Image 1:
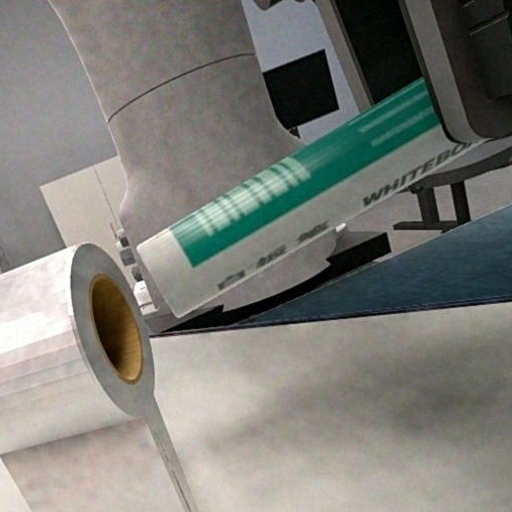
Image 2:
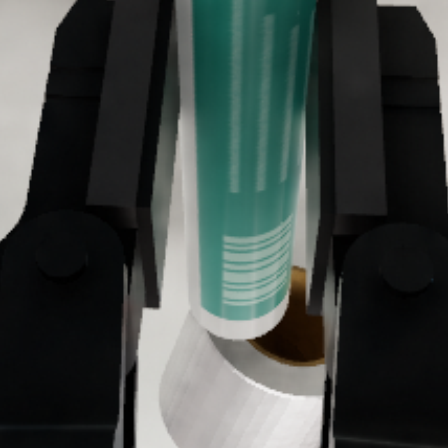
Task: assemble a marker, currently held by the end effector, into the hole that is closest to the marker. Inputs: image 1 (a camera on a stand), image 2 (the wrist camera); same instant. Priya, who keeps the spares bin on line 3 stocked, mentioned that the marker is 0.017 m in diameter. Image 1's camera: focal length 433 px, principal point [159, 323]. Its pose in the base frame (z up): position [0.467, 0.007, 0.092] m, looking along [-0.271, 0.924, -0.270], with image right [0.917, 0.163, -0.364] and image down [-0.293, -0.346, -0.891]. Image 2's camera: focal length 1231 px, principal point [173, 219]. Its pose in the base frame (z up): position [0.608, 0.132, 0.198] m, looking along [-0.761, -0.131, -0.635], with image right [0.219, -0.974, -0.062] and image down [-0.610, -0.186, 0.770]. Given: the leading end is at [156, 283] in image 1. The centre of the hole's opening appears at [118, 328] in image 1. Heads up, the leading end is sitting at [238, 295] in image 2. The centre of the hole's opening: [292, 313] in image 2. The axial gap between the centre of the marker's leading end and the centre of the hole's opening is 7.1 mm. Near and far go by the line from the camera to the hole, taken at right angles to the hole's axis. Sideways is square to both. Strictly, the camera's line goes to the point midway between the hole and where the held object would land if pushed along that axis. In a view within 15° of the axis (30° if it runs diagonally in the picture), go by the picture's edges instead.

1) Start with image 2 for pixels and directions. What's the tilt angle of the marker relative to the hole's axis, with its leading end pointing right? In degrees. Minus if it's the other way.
10
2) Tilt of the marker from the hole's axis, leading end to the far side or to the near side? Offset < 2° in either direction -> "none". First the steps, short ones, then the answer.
Leading end at [238, 295]
50 mm back along its center line: [243, 124]
If it were straight, that would be at [332, 91]
The difference has a component of 57.0 px to the near side
At about 5.05 px/mm, that's 57.0 / 5.05 = 11.3 mm
Its rear end leans asin(11.3 / 50) = 13° that way, so its leading end points to the far side
So: Far side
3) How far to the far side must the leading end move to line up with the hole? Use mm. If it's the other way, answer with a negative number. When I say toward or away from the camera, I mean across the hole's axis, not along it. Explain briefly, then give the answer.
Image 2: leading end at [238, 295], hole at [292, 313]
Image 1: leading end at [156, 283], hole at [118, 328]
Let g be the gap along the axis, d the offset away from image 2's camera, and s the offset to the right in image 2
s ≈ -9.7 mm
In image 2 it looks -1.5 mm out along the axis: 0.62 g + 0.78 d + 0.03 s = -1.5
In image 1 it looks 10.3 mm out along the axis: 0.93 g - 0.03 d - 0.36 s = 10.3
Solving: g = 7.1 mm, d = -7.2 mm
So: 7.2
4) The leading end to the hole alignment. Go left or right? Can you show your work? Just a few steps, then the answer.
Leading end at [238, 295], hole at [292, 313]
Gap along the axis ≈ 7.1 mm
Pushed straight in, it lands at [227, 318]
Its miss has a component of 55.7 px left
Scale that way ≈ 5.75 px/mm
Offset = 55.7 / 5.75 = 9.7 mm
So: Right
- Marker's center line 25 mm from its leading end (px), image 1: [264, 220]
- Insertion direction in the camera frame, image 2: [-0.22, 0.61, 0.76]
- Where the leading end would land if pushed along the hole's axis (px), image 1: [126, 293]
